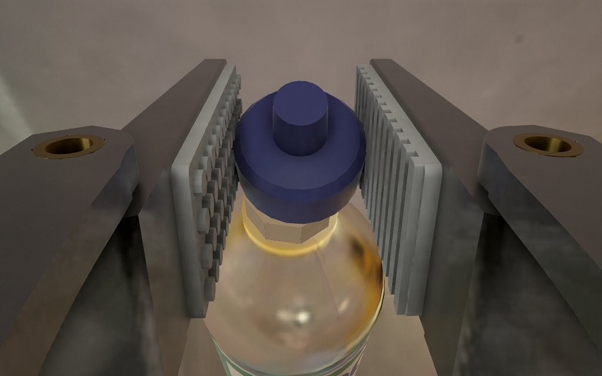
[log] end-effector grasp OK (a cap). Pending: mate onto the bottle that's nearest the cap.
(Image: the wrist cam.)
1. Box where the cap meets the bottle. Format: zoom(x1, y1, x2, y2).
zoom(190, 40, 430, 280)
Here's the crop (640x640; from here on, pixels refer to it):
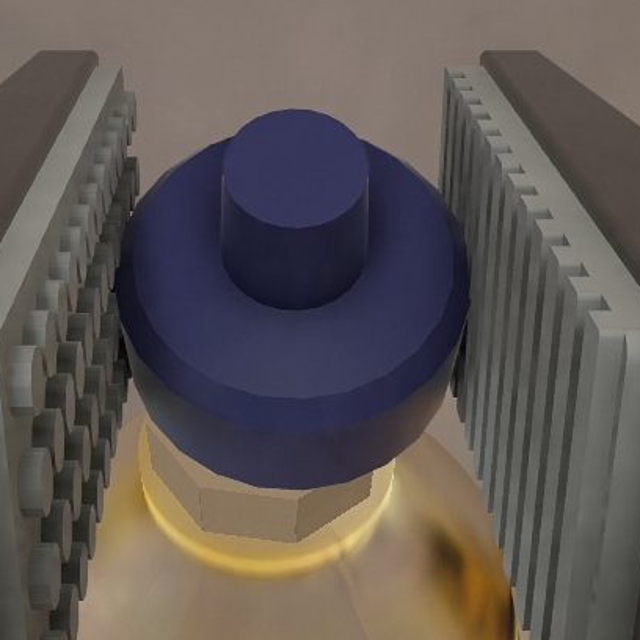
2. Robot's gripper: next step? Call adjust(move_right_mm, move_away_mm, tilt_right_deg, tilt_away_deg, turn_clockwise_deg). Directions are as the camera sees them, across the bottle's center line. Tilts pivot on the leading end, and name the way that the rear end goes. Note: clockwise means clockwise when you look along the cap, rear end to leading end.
adjust(-1.9, -0.2, 0, 10, 0)
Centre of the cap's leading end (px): (292, 339)
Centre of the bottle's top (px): (267, 397)
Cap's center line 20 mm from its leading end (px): (295, 186)
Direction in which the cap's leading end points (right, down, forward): [-0.01, 0.45, 0.90]
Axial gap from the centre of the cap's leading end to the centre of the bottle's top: 7.3 mm
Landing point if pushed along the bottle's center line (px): (291, 395)
